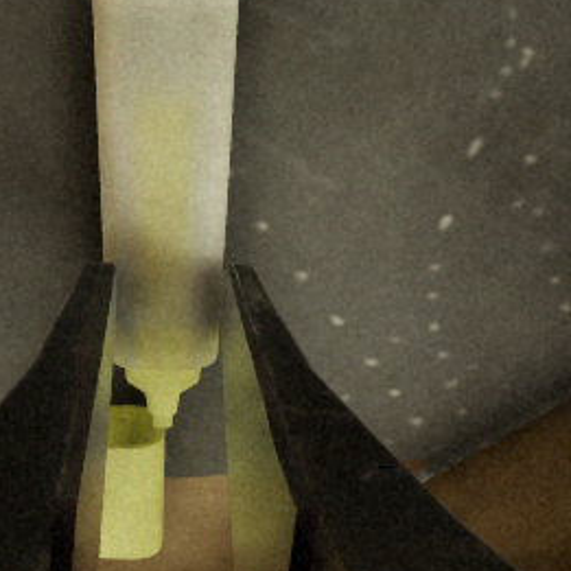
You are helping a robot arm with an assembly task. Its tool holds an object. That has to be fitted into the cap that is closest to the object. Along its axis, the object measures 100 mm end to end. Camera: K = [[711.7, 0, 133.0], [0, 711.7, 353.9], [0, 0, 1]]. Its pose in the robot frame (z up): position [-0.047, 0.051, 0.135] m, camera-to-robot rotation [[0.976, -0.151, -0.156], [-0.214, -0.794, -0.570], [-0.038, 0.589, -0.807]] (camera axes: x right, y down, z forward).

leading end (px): x=162, y=425
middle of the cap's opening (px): x=115, y=425
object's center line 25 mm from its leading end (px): x=162, y=340
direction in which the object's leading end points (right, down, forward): [0.02, 0.79, 0.61]
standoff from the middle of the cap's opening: 1.8 mm
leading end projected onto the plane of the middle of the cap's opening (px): x=162, y=431
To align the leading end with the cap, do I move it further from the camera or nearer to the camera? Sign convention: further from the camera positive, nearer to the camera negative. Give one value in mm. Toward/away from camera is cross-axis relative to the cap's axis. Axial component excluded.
2.3
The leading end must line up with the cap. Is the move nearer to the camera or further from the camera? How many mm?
2.3 mm further
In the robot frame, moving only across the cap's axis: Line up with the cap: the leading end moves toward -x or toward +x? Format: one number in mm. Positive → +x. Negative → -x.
-11.0
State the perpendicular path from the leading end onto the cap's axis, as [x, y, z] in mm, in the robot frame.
[-11.0, 2.2, -1.8]
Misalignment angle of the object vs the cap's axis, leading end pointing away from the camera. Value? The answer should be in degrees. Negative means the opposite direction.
1.3
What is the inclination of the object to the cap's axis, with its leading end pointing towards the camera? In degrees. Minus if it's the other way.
-1.3
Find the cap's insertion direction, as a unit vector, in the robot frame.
[-0.20, -0.98, 0.00]
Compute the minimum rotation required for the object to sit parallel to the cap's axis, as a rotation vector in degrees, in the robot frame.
[-1, 0, 0]
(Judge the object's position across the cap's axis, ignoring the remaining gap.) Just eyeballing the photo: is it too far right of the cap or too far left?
It's too far right.
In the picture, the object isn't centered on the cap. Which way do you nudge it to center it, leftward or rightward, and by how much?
Leftward, 11.1 mm
